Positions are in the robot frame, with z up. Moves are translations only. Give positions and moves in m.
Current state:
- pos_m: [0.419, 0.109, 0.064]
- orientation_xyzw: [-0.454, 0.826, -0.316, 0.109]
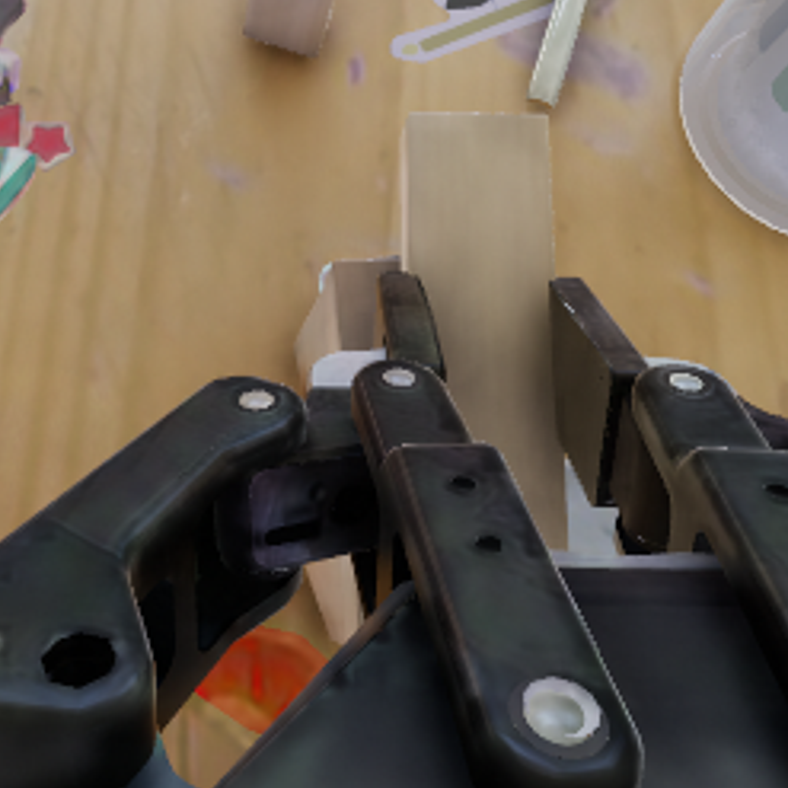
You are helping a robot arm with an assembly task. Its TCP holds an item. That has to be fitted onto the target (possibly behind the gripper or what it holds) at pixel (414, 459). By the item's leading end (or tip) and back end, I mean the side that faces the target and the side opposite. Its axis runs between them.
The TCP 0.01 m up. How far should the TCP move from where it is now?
[0.000, 0.000, 0.010]
